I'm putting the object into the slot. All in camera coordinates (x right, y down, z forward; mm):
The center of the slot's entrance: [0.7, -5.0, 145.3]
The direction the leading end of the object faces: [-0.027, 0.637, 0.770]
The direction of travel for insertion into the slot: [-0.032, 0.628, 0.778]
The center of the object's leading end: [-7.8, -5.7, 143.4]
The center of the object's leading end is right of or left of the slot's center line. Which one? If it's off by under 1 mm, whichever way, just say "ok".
left

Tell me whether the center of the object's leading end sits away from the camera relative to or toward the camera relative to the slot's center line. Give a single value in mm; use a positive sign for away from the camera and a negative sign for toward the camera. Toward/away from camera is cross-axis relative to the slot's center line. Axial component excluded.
-1

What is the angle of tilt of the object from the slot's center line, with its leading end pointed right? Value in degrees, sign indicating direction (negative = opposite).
0.3

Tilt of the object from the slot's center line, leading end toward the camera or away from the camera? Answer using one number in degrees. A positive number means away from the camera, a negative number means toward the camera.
-0.7
